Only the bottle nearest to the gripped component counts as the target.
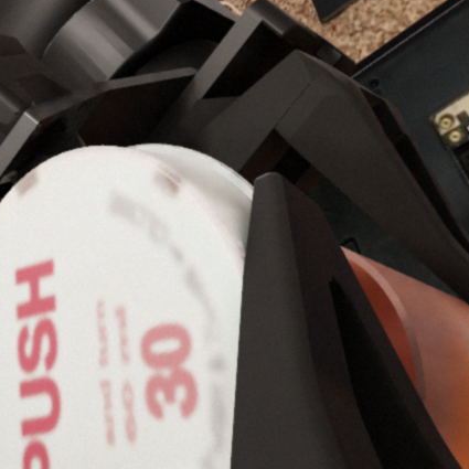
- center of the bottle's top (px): [299, 374]
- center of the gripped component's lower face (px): [144, 336]
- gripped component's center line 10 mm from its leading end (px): [102, 347]
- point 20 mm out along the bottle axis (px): [226, 358]
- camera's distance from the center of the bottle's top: 13.2 cm
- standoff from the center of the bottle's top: 38.3 mm
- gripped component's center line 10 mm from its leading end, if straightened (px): [93, 325]
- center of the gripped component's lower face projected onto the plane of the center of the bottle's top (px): [298, 371]
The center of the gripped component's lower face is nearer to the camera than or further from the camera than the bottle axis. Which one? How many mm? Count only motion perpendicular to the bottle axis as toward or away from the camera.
further, 0.3 mm
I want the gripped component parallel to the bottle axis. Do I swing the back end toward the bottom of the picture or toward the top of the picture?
up
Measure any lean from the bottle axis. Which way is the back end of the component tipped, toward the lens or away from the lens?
Toward the lens
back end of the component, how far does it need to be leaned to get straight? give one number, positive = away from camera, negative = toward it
+15°
